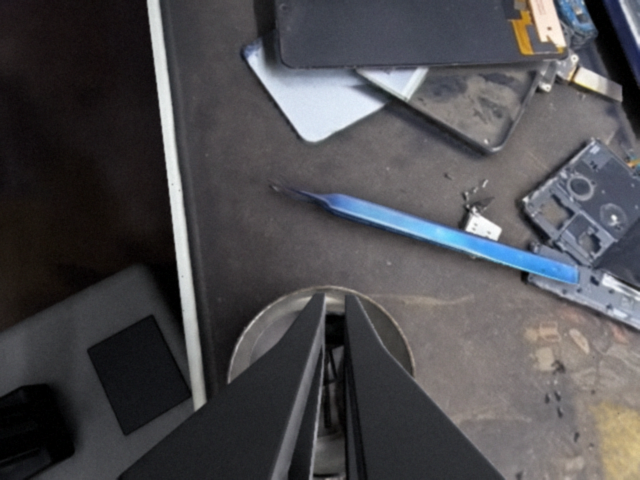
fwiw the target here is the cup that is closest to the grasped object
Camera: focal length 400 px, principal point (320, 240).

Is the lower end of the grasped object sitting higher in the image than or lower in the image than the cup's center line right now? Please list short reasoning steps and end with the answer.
Leading end at (334, 325), cup at (323, 377)
Gap along the axis ≈ 1.6 mm
Pushed straight in, it lands at (334, 325)
Its miss has a component of 51.5 px up in the image
Scale that way ≈ 3.37 px/mm
Offset = 51.5 / 3.37 = 15.3 mm
So: Higher

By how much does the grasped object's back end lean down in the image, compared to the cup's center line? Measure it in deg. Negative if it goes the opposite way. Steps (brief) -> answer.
Leading end at (334, 325)
10 mm back along its center line: (335, 332)
If it were straight, that would be at (338, 322)
The difference has a component of 9.3 px down in the image
At about 3.57 px/mm, that's 9.3 / 3.57 = 2.6 mm
Its back end leans asin(2.6 / 10) = 15° that way, so its leading end points up in the image
So: 15

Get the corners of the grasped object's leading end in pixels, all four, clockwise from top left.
(323, 310), (347, 311), (346, 339), (322, 339)

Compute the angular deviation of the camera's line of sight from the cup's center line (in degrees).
6

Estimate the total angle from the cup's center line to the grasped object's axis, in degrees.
16
